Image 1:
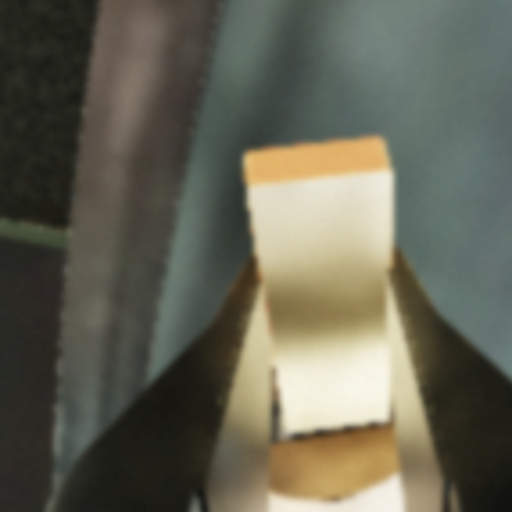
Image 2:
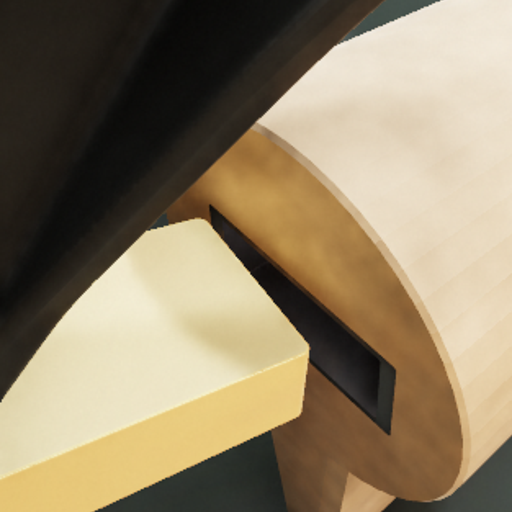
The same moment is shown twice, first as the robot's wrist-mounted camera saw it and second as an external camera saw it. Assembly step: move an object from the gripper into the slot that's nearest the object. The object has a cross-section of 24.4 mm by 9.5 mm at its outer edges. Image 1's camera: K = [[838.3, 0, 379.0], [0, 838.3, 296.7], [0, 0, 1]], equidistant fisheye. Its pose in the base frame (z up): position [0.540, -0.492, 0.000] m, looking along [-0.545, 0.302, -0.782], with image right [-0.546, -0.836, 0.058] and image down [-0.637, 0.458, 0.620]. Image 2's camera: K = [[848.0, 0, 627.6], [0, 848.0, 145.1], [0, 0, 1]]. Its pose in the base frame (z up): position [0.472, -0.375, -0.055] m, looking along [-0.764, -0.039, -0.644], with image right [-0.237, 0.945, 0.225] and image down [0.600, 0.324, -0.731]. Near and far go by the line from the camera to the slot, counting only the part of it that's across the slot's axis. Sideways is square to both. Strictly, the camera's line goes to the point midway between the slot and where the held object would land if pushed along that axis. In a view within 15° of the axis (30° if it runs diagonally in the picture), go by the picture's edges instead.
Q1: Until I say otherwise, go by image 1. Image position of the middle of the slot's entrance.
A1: (331, 413)
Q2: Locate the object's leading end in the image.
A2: (335, 410)
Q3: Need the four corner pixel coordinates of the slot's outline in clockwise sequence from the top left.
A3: (279, 404), (384, 386), (387, 422), (277, 439)
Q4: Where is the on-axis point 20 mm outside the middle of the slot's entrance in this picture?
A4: (311, 354)
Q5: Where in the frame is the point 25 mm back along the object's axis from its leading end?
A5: (330, 345)
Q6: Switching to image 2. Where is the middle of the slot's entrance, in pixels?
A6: (298, 319)
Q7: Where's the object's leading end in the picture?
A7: (252, 311)
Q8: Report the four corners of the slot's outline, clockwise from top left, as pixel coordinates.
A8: (221, 219), (380, 361), (376, 419), (229, 283)
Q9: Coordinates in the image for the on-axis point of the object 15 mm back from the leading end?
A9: (102, 363)
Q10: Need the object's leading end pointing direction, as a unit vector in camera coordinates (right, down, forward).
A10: [0.66, -0.20, 0.73]
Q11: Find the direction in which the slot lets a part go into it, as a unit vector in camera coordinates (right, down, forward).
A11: [0.58, -0.43, 0.69]
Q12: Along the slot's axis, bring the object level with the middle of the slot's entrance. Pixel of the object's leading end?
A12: (286, 289)
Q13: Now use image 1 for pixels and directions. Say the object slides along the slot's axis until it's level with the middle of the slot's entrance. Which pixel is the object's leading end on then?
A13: (340, 423)
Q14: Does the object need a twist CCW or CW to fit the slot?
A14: It needs a 5° twist CW.
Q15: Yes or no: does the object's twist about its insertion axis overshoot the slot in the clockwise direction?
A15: No
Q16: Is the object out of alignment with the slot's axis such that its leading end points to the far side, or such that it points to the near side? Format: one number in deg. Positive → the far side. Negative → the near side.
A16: 12
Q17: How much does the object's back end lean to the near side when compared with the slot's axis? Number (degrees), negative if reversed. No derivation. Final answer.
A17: 12
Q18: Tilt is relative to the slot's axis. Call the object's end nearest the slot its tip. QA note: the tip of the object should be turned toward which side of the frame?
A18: Right
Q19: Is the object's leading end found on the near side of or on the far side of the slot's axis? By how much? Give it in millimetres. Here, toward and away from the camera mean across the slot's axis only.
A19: 4.1 mm to the near side
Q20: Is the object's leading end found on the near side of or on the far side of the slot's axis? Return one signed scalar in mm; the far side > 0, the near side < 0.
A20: -4.1
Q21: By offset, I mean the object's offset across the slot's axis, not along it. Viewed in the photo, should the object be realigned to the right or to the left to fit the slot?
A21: Left
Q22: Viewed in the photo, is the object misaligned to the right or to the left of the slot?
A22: Right
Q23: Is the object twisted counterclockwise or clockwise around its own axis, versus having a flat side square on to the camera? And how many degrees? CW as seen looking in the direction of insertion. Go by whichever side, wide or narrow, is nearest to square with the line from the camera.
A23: 3° counterclockwise
